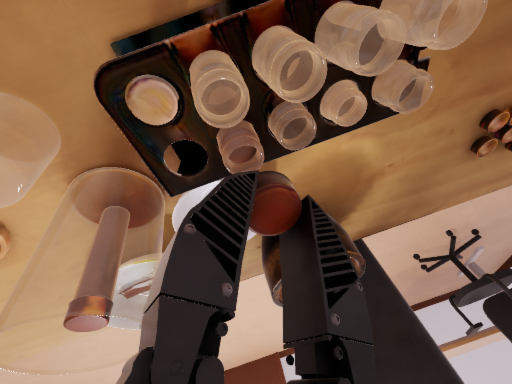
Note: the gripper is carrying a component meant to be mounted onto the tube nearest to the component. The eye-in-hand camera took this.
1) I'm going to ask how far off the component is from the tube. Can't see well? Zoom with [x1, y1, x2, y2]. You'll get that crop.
[190, 100, 330, 240]
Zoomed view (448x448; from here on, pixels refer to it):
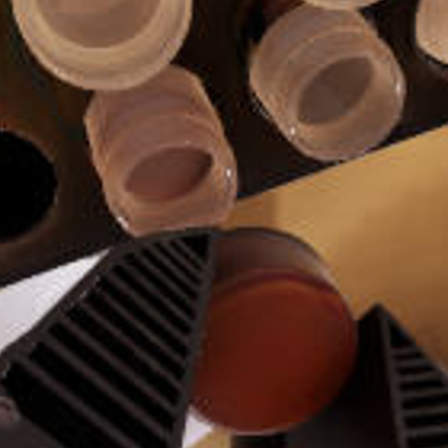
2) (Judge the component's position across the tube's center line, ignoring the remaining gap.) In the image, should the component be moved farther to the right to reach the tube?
No
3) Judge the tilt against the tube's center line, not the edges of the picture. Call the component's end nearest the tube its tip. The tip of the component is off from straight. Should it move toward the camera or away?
toward
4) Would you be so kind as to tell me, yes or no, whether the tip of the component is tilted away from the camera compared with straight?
Yes
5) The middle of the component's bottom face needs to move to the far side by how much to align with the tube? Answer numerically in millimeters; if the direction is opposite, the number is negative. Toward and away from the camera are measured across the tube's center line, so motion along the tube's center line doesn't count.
-1.7
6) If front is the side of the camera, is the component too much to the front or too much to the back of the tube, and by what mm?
Too much to the back, 1.7 mm.
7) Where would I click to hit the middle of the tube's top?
(176,195)
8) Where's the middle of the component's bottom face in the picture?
(244,311)
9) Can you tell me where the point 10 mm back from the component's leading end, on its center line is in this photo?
(257,341)
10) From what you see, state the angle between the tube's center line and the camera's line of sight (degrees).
35
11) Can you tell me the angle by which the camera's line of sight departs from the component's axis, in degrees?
30
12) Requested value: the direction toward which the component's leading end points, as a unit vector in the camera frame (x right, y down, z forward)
[-0.16, -0.45, 0.88]
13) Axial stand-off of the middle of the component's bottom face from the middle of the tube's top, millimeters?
35.7 mm
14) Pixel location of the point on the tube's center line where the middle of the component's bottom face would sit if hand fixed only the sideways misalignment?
(218,313)
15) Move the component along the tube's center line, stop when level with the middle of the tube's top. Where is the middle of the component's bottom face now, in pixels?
(198,194)
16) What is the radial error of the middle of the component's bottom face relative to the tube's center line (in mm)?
4.5
